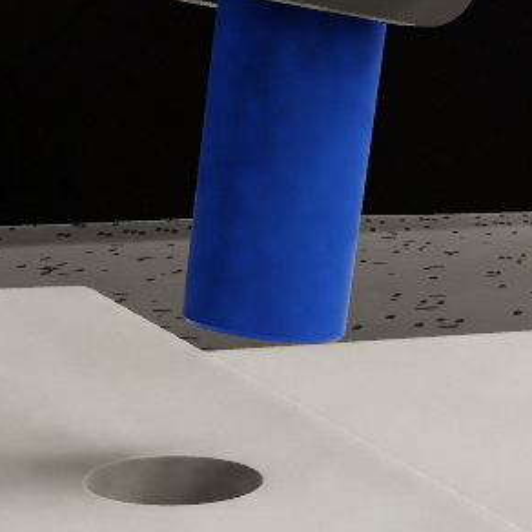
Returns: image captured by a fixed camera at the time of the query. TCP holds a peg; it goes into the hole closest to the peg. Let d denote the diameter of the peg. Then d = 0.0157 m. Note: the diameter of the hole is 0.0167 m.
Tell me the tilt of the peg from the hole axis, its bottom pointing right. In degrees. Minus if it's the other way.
-6
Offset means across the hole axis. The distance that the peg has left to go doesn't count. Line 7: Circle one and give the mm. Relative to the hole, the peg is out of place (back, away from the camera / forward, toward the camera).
Back, away from the camera, 2.4 mm
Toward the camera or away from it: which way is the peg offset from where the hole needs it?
Away
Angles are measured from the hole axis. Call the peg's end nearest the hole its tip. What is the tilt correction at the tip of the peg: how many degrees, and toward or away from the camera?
2° away from the camera
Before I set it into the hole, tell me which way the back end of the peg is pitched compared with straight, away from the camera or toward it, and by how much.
Away from the camera by 2°
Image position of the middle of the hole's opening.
(174, 478)
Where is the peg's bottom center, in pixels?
(263, 328)
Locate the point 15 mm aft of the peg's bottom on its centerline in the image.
(282, 172)
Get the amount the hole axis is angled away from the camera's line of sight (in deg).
74
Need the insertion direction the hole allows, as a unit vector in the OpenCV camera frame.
[-0.03, 0.97, 0.22]
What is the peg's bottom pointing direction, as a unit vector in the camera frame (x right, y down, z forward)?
[-0.14, 0.98, 0.17]
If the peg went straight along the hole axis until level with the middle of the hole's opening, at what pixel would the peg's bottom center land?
(261, 471)
